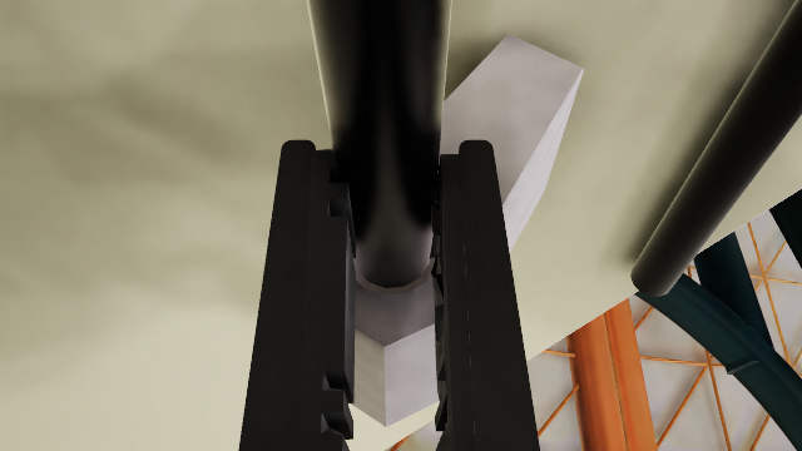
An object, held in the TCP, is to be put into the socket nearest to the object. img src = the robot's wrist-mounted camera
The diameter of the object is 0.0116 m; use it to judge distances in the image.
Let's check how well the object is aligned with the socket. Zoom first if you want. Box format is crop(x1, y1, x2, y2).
crop(100, 0, 470, 370)
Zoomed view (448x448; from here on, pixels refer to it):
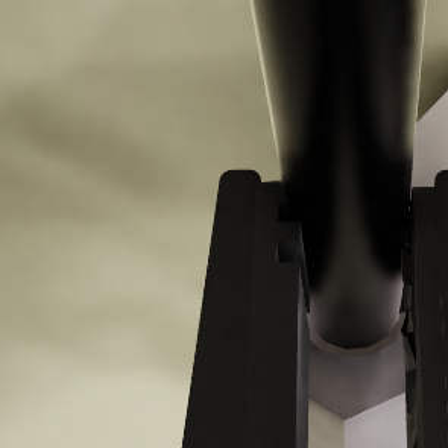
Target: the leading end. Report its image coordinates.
(352, 303)
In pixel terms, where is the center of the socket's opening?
(352, 306)
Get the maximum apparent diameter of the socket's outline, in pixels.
112 px
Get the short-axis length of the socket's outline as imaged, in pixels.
98 px
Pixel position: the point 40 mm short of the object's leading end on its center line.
(343, 100)
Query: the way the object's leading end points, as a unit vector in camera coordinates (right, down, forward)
[0.01, 0.42, 0.91]
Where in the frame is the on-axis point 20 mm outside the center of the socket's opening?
(352, 208)
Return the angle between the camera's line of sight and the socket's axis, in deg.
29 degrees
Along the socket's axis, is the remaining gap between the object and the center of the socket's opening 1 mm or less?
yes
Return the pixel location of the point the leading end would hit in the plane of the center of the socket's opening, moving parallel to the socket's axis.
(352, 307)
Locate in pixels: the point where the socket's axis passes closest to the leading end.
(352, 302)
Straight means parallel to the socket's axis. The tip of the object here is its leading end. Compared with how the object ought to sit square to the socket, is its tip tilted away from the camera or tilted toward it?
Away from the camera
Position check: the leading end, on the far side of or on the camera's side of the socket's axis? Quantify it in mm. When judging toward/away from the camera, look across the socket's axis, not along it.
camera's side, 0.1 mm
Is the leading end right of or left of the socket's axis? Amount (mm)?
0.0 mm
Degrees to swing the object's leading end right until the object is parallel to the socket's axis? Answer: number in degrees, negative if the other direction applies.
-1
